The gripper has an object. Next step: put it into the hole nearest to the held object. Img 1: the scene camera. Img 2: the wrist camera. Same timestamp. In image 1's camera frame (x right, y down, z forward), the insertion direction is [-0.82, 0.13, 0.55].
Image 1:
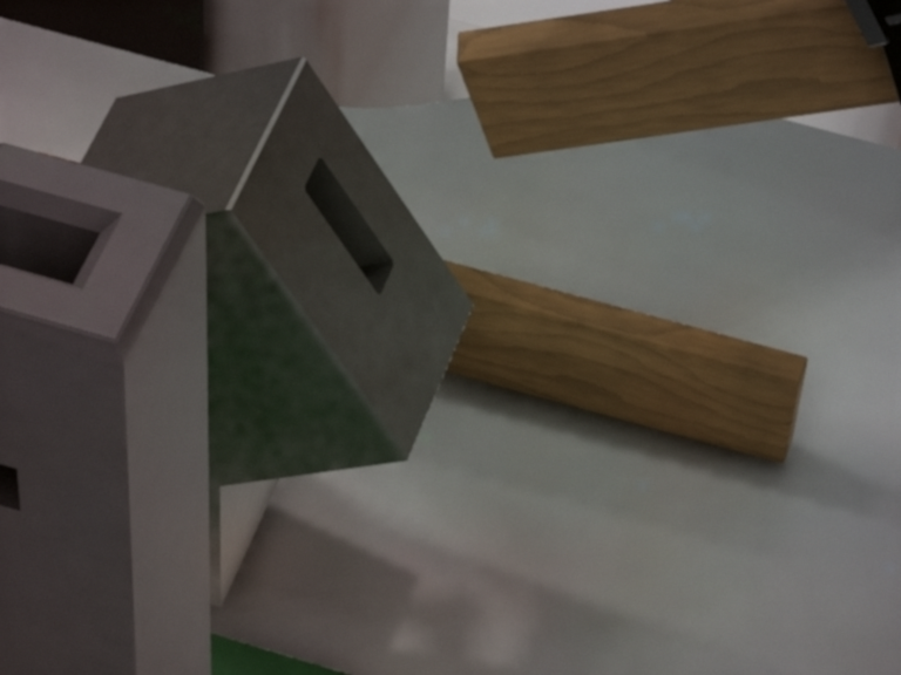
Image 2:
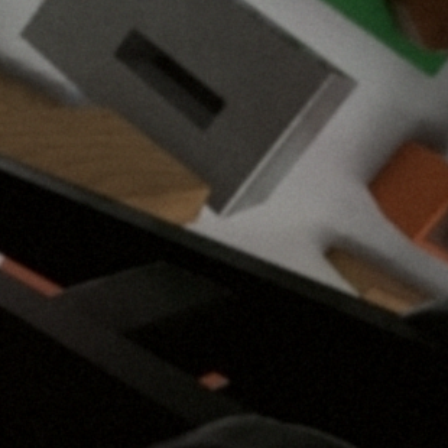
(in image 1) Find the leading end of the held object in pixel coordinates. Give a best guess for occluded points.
[475, 96]
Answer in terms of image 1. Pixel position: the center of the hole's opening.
[349, 226]
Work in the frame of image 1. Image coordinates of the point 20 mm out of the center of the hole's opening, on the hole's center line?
[451, 207]
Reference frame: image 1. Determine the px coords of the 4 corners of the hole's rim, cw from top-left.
[319, 154], [394, 263], [379, 296], [303, 188]
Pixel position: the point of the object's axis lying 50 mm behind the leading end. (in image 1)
[791, 50]
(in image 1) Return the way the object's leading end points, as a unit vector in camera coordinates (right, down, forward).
[-0.97, 0.13, 0.22]
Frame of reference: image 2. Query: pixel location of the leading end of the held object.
[150, 162]
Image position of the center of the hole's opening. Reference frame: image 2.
[167, 77]
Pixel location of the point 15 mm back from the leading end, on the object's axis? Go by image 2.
[86, 167]
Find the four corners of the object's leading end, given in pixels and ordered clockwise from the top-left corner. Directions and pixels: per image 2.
[109, 107], [213, 187], [197, 226], [96, 141]
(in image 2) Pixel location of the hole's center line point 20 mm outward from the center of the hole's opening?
[132, 72]
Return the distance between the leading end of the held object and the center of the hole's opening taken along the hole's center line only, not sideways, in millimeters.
30.1 mm
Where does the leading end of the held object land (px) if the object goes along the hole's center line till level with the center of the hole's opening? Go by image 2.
[201, 156]
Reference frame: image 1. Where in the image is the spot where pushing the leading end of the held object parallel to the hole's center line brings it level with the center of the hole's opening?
[320, 128]
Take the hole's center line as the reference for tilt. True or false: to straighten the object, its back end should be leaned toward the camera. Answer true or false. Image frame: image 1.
true
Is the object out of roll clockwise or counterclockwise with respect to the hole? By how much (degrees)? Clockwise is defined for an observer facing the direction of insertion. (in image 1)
counterclockwise, 10.3 degrees
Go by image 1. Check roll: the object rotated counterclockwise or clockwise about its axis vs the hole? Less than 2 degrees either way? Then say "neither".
counterclockwise
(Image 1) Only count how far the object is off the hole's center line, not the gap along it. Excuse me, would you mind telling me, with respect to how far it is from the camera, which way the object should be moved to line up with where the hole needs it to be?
Farther from the camera
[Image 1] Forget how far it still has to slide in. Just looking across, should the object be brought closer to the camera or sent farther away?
farther away
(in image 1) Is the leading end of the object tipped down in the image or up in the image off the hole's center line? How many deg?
up, 2.9 degrees
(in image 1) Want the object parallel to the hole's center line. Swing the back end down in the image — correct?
no
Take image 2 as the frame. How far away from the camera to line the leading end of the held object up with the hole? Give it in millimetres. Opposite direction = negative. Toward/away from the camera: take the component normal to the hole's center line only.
6.6
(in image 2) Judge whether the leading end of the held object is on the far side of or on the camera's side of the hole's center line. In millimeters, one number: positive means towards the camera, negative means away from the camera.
6.6
